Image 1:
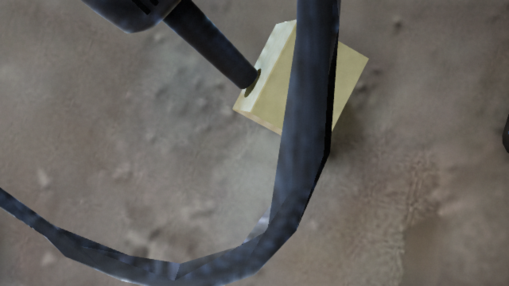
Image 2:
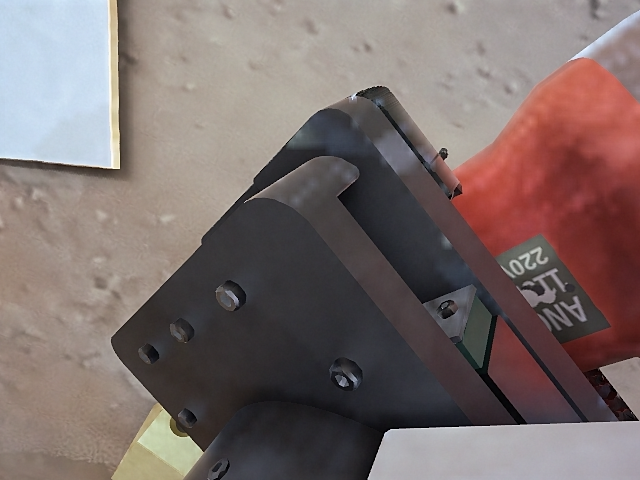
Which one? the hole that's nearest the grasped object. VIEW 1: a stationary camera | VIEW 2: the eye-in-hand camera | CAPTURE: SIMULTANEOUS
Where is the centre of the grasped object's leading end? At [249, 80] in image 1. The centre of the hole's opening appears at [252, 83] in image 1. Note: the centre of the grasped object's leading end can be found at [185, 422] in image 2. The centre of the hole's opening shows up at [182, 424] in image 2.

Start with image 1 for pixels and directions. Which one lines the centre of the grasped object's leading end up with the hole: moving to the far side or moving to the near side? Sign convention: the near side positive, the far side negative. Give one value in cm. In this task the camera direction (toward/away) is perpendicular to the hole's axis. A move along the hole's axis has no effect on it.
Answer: 0.0
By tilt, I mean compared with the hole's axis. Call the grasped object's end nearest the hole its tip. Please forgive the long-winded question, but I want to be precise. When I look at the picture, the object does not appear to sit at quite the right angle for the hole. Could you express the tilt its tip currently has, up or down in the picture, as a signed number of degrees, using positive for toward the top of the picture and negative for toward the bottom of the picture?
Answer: -14.1°
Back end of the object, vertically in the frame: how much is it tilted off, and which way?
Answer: 14.1°, up
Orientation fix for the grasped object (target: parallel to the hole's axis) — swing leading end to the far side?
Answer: No
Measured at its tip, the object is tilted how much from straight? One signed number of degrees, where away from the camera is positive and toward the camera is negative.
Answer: +11.4°
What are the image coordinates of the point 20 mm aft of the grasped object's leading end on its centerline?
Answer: [219, 52]
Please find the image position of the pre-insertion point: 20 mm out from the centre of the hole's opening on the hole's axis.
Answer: [215, 62]
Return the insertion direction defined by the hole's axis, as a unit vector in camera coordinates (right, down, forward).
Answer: [0.86, 0.45, 0.25]
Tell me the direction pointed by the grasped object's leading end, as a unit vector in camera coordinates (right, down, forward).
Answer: [0.66, 0.61, 0.44]
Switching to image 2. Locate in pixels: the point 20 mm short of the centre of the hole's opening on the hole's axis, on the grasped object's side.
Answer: [198, 403]
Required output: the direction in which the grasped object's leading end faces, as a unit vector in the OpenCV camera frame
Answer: [-0.67, 0.50, 0.55]
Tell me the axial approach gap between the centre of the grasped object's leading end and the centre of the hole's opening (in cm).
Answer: 0.2 cm
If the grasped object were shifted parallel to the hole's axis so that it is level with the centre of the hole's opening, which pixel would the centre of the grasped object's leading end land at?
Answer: [183, 423]
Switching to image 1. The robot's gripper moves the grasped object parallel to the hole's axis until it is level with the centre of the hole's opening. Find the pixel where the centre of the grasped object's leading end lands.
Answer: [252, 82]
